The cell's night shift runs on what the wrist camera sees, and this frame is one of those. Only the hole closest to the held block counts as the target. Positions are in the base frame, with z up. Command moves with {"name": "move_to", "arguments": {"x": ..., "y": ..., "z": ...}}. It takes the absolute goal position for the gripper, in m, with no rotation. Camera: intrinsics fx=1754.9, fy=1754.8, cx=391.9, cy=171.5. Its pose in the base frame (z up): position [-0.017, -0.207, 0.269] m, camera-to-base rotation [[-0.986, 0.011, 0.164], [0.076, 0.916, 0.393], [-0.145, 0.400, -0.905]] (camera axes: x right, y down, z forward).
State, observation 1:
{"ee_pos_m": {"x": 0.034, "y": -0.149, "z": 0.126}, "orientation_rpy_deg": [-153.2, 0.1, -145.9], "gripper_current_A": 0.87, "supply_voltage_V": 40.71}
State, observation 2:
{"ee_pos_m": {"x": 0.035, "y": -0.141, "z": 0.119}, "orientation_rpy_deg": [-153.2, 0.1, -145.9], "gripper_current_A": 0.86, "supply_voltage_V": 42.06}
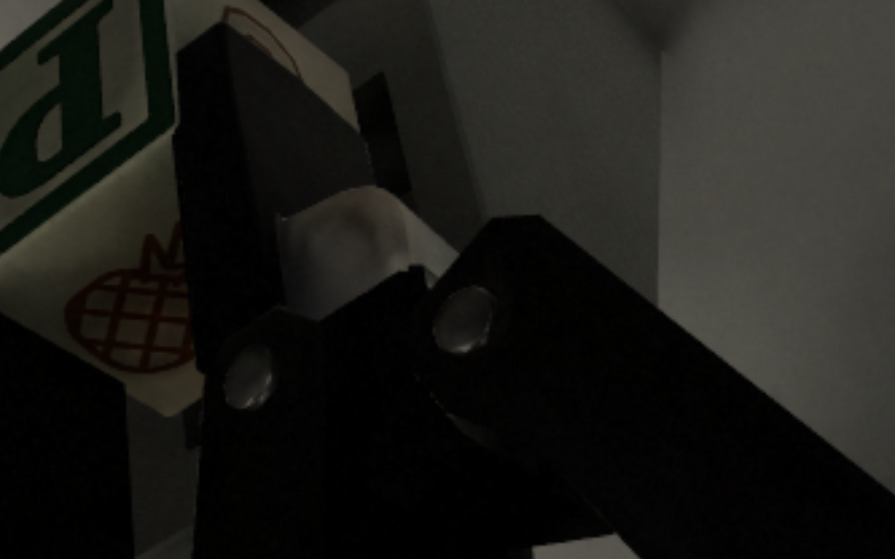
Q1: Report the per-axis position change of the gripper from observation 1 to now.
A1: {"x": 0.001, "y": 0.008, "z": -0.007}
